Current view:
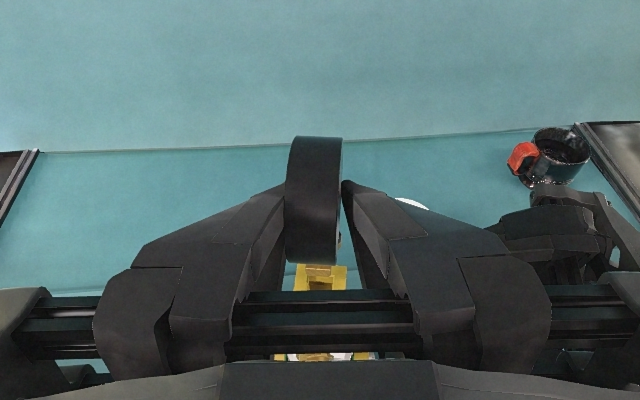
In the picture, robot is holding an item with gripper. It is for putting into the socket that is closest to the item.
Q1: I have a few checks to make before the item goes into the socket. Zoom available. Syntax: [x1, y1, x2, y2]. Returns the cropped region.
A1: [270, 190, 390, 310]
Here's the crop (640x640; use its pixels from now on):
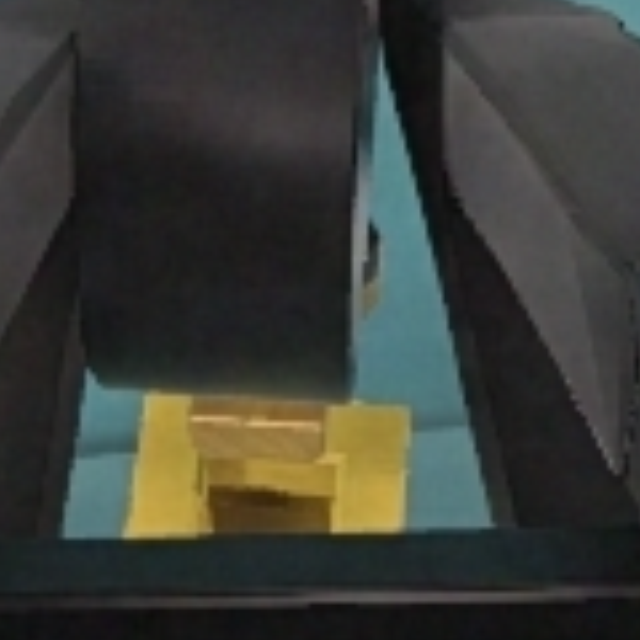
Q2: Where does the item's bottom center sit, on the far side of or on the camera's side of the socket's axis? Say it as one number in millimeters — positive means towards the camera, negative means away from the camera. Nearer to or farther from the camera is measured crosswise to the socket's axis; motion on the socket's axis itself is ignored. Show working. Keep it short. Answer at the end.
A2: Bottom at (264, 412), socket at (265, 513)
Gap along the axis ≈ 11.9 mm
Pushed straight in, it lands at (263, 475)
Its miss has a component of 37.5 px away from the camera
Scale that way ≈ 9.46 px/mm
Offset = 37.5 / 9.46 = 4.0 mm
Answer: -4.0
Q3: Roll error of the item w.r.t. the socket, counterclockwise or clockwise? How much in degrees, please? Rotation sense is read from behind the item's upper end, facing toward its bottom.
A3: counterclockwise, 1°
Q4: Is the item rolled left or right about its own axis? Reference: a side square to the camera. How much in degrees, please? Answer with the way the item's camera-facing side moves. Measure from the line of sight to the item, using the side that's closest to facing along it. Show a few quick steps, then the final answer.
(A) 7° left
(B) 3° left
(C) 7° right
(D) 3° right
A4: Across its bottom, its midline runs from (204, 408) to (323, 417)
Square to the camera, that would run from (204, 415) to (324, 410)
So it's rolled about 7° left
Answer: A
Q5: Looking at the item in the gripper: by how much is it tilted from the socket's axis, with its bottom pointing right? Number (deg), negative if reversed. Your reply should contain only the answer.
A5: +1
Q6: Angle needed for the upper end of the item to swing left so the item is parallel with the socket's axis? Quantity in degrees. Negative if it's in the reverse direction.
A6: -1
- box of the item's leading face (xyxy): [198, 358, 328, 470]
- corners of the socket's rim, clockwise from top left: (205, 445), (339, 458), (328, 583), (188, 569)
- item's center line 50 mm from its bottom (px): (250, 61)
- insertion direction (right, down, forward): [0.00, 0.63, 0.77]
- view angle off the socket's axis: 27°
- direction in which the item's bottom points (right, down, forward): [0.02, 0.65, 0.76]
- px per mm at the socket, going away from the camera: 9.6
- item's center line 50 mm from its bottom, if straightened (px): (266, 71)
